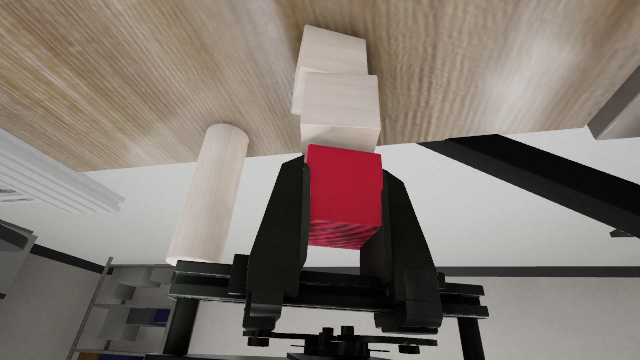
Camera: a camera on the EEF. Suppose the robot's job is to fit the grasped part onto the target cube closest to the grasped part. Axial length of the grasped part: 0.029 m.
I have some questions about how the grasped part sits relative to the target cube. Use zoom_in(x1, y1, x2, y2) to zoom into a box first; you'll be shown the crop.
zoom_in(270, 80, 460, 270)
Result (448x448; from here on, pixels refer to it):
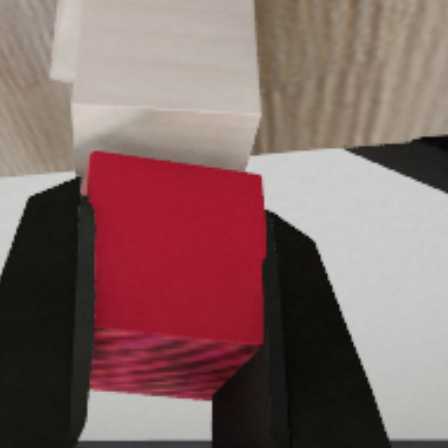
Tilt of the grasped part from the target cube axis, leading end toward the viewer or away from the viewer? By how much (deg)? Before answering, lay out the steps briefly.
Leading end at (158, 208)
20 mm back along its center line: (157, 312)
If it were straight, that would be at (155, 311)
The difference has a component of 1.2 px away from the viewer
At about 2.58 px/mm, that's 1.2 / 2.58 = 0.5 mm
Its rear end leans asin(0.5 / 20) = 1° that way, so its leading end points toward the viewer
=> Toward, 1°
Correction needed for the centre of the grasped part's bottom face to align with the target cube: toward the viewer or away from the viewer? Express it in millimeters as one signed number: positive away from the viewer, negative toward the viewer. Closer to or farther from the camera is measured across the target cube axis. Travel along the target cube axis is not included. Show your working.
Leading end at (158, 208), target cube at (160, 167)
Gap along the axis ≈ 4.5 mm
Pushed straight on, it lands at (158, 187)
Its miss has a component of 19.6 px away from the viewer
Scale that way ≈ 3.32 px/mm
Offset = 19.6 / 3.32 = 5.9 mm
=> -5.9
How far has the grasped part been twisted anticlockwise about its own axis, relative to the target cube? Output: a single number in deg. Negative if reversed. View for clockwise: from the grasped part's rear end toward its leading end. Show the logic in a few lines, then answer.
Across its leading end, its midline runs from (78, 197) to (235, 218)
Matched to the target cube, that would run from (77, 205) to (239, 211)
So it's rolled about 10° clockwise
=> -10
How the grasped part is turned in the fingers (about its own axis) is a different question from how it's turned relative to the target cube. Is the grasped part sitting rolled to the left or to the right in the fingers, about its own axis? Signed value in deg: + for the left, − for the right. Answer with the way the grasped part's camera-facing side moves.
0
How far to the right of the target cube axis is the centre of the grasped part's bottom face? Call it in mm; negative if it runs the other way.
-0.1
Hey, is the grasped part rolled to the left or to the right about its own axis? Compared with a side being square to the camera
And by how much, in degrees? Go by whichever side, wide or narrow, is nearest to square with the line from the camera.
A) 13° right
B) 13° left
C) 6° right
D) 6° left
A
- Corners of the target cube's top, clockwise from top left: (69, 106), (263, 115), (233, 217), (76, 209)
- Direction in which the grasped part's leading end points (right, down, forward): [0.04, -0.87, 0.49]
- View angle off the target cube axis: 54°
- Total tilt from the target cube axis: 1°
